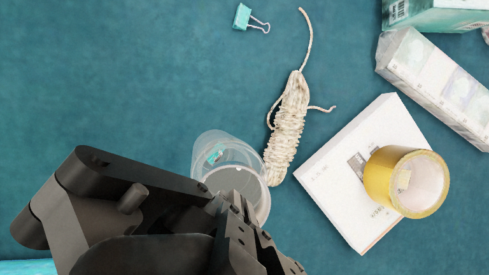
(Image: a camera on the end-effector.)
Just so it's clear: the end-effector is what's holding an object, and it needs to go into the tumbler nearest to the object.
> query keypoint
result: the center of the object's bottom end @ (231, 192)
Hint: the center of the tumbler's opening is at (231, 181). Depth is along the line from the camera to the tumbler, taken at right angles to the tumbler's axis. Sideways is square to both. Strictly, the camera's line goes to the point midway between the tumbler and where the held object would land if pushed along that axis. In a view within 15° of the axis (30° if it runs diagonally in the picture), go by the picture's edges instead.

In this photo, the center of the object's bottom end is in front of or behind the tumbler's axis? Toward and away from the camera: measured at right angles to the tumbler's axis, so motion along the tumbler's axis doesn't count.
Behind

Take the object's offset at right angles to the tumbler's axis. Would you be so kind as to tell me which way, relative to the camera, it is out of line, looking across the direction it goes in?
Away from the camera

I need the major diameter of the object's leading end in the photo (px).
65 px

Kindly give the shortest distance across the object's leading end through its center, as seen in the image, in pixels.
63 px

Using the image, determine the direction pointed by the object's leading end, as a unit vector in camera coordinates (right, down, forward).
[-0.06, -0.09, 0.99]

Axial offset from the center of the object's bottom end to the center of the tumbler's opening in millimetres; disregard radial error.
Unclear at this size: about 2 to 23 mm. A closer look would help.
